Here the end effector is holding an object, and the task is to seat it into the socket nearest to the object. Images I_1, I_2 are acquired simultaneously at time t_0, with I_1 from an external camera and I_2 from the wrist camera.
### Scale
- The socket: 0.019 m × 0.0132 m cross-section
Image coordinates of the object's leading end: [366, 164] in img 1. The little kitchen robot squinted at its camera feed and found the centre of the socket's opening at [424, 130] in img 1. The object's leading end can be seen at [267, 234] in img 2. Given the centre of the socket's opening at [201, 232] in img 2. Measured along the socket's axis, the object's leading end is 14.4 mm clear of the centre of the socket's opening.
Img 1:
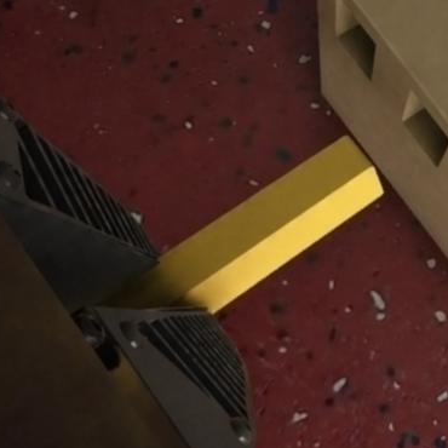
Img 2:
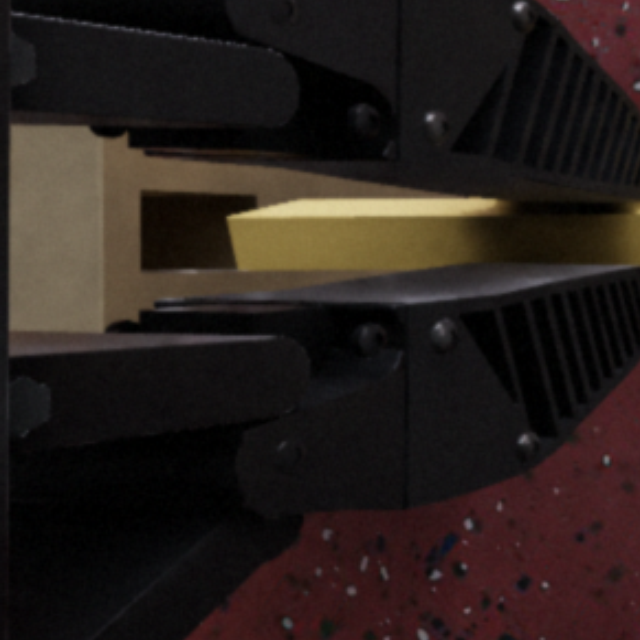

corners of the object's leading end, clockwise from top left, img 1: [347, 133], [373, 165], [384, 193], [360, 164]
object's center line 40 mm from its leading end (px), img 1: [181, 291]
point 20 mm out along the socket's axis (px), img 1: [343, 184]
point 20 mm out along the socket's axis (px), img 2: [307, 231]
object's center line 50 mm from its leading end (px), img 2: [565, 231]
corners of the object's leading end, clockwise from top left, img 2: [222, 217], [298, 199], [308, 248], [234, 270]
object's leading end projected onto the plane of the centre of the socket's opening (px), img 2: [191, 234]
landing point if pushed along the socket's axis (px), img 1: [424, 126]

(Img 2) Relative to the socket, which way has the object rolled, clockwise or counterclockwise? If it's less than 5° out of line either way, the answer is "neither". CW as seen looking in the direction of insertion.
counterclockwise

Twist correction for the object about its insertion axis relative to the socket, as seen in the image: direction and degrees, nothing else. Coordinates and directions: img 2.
clockwise 13°

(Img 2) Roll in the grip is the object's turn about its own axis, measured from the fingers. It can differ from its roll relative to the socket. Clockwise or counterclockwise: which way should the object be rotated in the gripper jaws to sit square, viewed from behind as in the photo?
Clockwise

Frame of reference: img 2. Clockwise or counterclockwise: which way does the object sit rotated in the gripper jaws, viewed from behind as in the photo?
Counterclockwise

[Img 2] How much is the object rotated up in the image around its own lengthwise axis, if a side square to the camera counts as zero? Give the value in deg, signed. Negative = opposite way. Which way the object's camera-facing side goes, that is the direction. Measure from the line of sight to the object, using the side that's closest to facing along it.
-12

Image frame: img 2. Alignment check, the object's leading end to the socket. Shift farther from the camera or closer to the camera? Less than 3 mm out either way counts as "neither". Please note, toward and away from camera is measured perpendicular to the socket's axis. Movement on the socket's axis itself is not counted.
neither

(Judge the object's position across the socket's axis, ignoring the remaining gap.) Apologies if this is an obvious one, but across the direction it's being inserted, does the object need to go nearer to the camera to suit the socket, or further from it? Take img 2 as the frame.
further

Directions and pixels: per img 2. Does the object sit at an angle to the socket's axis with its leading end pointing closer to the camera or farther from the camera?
closer
